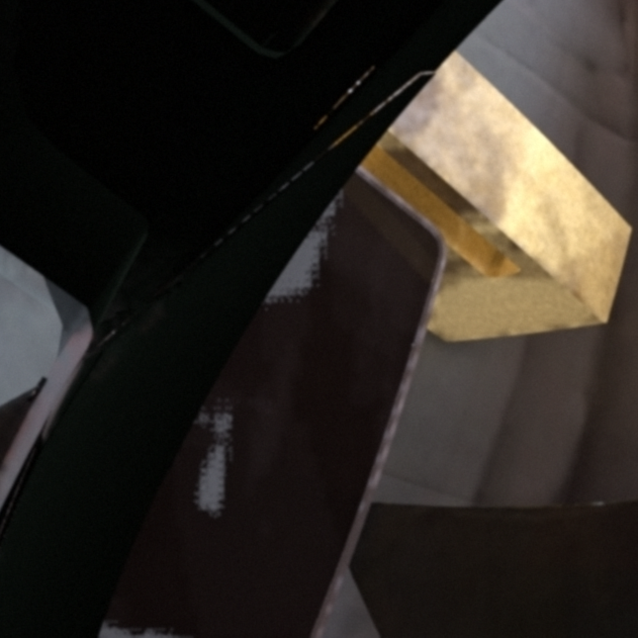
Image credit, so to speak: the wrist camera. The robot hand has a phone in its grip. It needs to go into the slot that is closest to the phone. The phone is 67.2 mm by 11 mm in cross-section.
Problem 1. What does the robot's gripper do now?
Tilt the phone's rear end 9 deg to the left and 6 deg further from the camera, pivoting on its leading end. Turn it 6 deg anticlockwise, as seen from its rear end. Move the phone 18 mm to the right. Then guide it straight in.

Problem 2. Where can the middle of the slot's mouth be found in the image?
(416, 199)

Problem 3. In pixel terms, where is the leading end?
(353, 173)

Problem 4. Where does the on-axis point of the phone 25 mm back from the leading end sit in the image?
(318, 250)

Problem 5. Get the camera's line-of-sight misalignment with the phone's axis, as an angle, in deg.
53

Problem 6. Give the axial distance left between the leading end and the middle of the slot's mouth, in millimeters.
4

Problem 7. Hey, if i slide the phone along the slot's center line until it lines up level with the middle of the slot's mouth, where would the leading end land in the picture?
(361, 161)

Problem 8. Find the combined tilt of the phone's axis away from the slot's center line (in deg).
11

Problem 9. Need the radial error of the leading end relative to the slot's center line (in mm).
18
